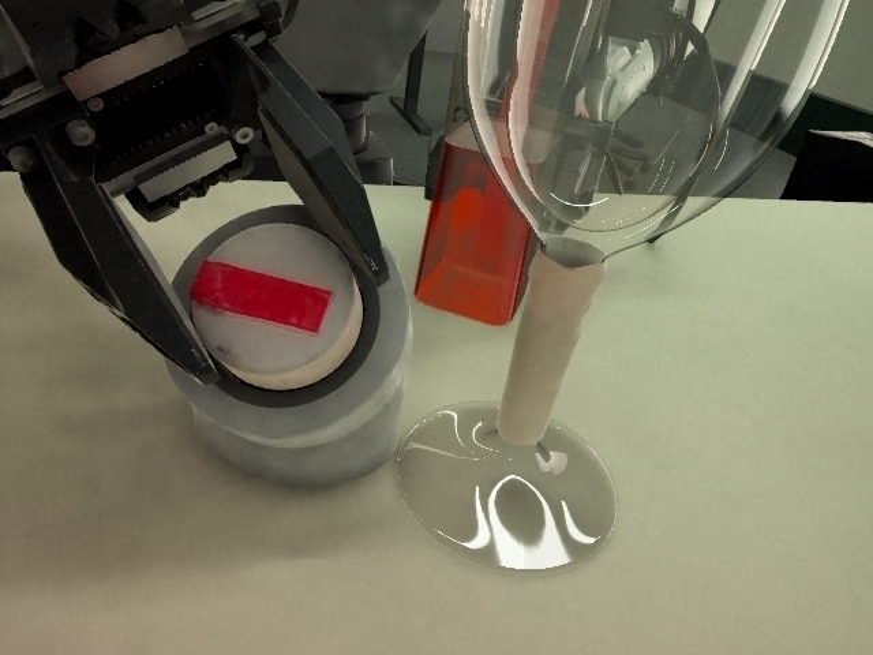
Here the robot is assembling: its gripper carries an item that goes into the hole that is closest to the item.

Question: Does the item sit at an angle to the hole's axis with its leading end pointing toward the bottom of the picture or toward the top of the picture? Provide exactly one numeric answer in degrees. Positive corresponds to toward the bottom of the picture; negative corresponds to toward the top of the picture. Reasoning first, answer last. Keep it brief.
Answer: Leading end at (286, 315)
10 mm back along its center line: (277, 301)
If it were straight, that would be at (276, 301)
The difference has a component of 0.0 px toward the bottom of the picture
At about 3.89 px/mm, that's 0.0 / 3.89 = 0.0 mm
Its tail end leans asin(0.0 / 10) = 0° that way
So: 0
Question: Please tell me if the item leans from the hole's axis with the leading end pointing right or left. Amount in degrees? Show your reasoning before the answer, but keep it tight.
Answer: Leading end at (286, 315)
10 mm back along its center line: (277, 301)
If it were straight, that would be at (276, 301)
The difference has a component of 1.0 px right
At about 4.11 px/mm, that's 1.0 / 4.11 = 0.2 mm
Its tail end leans asin(0.2 / 10) = 1° that way, so its leading end points left
So: Left, 1°
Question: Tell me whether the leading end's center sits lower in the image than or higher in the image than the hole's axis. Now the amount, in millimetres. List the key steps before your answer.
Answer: Leading end at (286, 315), hole at (284, 313)
Gap along the axis ≈ 2.7 mm
Pushed straight in, it lands at (289, 318)
Its miss has a component of 5.0 px toward the bottom of the picture
Scale that way ≈ 3.62 px/mm
Offset = 5.0 / 3.62 = 1.4 mm
So: Lower, 1.4 mm
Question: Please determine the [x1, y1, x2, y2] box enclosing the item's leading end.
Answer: [209, 246, 362, 389]
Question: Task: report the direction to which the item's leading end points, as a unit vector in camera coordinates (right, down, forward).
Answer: [-0.01, 0.31, 0.95]
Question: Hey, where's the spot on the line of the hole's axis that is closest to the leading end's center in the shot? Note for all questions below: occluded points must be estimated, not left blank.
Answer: (282, 310)
